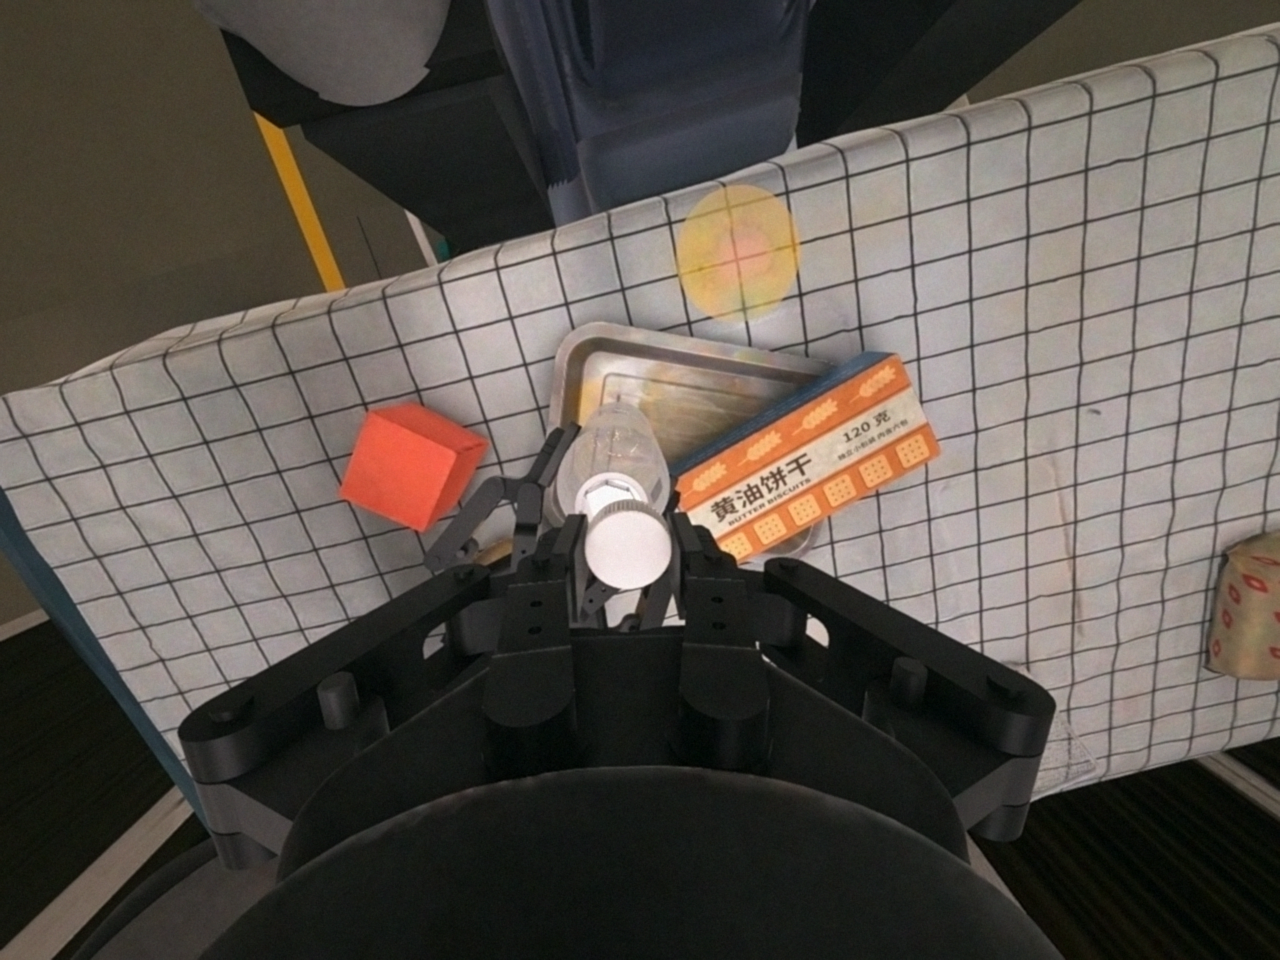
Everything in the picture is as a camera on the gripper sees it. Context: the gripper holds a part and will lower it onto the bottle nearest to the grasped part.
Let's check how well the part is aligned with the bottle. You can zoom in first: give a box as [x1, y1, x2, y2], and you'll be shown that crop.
[540, 420, 730, 610]
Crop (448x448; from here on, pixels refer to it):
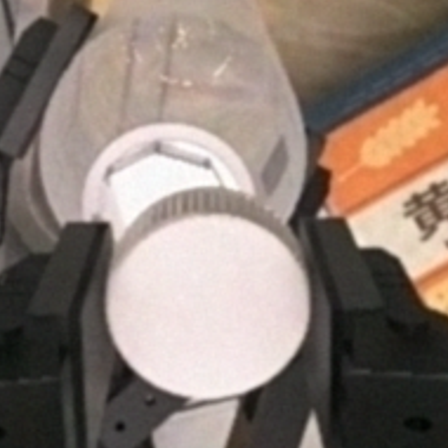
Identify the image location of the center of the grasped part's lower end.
[207, 276]
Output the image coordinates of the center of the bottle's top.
[161, 226]
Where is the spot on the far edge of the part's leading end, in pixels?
[204, 363]
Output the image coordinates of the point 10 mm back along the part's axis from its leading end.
[208, 303]
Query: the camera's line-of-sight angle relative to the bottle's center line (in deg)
20°
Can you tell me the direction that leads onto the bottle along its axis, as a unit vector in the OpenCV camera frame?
[-0.04, -0.26, 0.97]
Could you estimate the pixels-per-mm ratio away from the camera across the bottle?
5.8
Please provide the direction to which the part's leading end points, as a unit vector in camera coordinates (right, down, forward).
[-0.03, -0.26, 0.96]
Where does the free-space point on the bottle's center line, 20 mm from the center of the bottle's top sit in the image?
[157, 273]
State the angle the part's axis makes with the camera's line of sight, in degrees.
22°
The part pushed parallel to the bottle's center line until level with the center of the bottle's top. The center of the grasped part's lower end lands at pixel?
[207, 244]
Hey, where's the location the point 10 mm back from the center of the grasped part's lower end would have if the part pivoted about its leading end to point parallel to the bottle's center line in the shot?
[208, 302]
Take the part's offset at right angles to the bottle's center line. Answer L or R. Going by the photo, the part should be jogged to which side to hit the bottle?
L
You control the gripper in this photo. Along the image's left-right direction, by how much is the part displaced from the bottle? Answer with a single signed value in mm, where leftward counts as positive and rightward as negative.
-8 mm
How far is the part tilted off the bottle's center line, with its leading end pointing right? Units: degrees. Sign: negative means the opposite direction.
0
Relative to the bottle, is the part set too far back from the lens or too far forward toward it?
Too far back from the lens, 3 mm.
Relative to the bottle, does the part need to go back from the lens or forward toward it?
Forward toward the lens, 3 mm.
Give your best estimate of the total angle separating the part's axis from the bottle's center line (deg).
0°
